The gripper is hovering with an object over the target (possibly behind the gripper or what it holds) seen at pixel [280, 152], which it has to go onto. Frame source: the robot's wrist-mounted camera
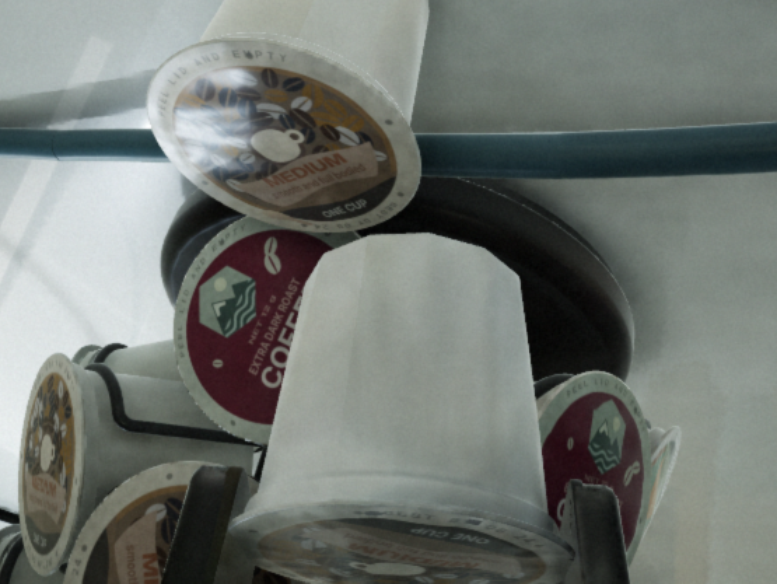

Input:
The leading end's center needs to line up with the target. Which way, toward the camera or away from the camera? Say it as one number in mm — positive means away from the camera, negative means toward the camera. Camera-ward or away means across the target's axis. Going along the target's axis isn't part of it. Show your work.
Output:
Leading end at [414, 289], target at [280, 152]
Gap along the axis ≈ 17.4 mm
Pushed straight on, it lands at [433, 210]
Its miss has a component of 10.7 px away from the camera
Scale that way ≈ 3.33 px/mm
Offset = 10.7 / 3.33 = 3.2 mm
So: -3.2
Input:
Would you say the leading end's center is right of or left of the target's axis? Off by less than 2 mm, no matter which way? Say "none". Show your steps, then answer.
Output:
Leading end at [414, 289], target at [280, 152]
Gap along the axis ≈ 17.4 mm
Pushed straight on, it lands at [433, 210]
Its miss has a component of 162.8 px right
Scale that way ≈ 5.54 px/mm
Offset = 162.8 / 5.54 = 29.4 mm
So: Right
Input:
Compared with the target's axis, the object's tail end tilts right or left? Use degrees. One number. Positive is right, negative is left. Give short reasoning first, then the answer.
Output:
Leading end at [414, 289]
30 mm back along its center line: [404, 458]
If it were straight, that would be at [375, 453]
The difference has a component of 28.9 px right
At about 6.49 px/mm, that's 28.9 / 6.49 = 4.5 mm
Its tail end leans asin(4.5 / 30) = 9° that way, so its leading end points left
So: 9
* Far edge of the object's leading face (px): [392, 336]
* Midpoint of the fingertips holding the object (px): [402, 494]
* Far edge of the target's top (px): [267, 227]
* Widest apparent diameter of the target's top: 286 px
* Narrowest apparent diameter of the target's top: 172 px
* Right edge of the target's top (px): [415, 193]
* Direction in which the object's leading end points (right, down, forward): [0.08, -0.84, 0.54]
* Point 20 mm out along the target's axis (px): [246, 242]
